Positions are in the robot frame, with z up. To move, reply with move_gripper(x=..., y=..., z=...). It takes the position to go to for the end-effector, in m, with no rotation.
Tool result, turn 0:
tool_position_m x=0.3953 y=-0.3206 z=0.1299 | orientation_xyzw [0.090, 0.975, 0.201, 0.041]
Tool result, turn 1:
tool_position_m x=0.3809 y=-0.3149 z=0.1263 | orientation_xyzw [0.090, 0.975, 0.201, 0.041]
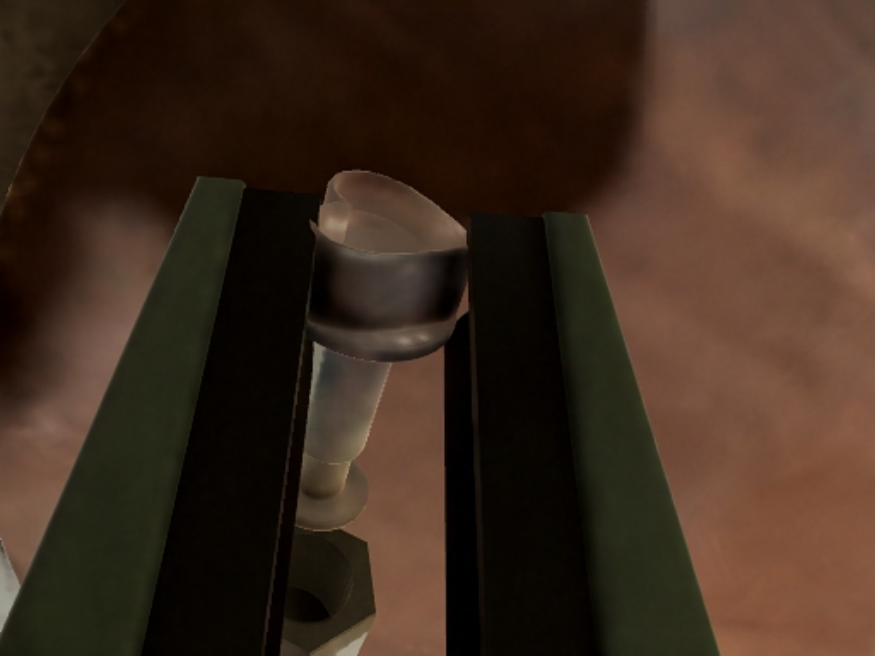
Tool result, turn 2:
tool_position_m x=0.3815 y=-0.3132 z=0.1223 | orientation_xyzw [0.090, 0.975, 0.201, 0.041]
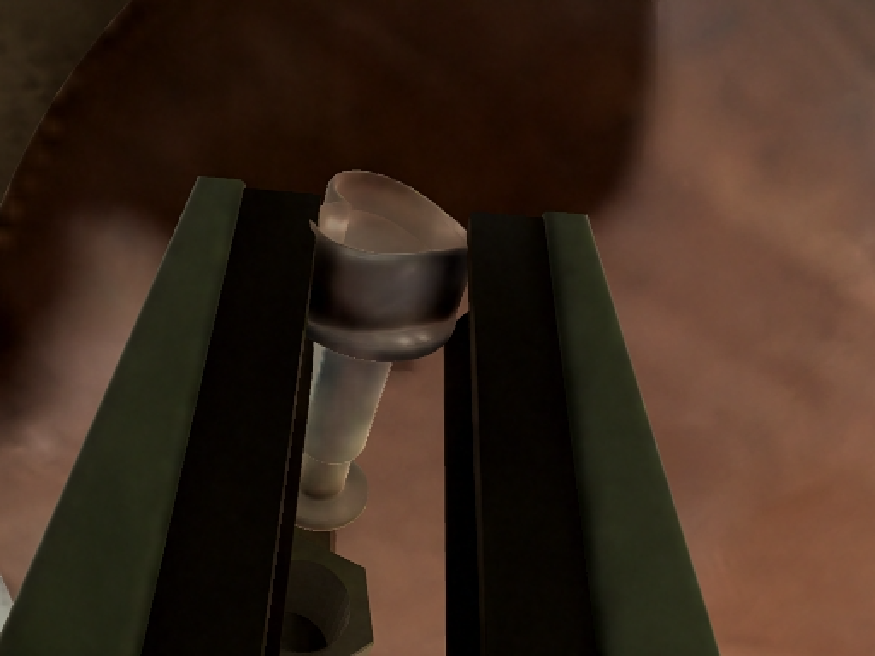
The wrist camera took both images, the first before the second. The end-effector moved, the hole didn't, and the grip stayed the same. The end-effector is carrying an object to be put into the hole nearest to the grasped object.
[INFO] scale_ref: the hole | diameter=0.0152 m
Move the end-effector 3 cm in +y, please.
move_gripper(x=0.3815, y=-0.2832, z=0.1223)
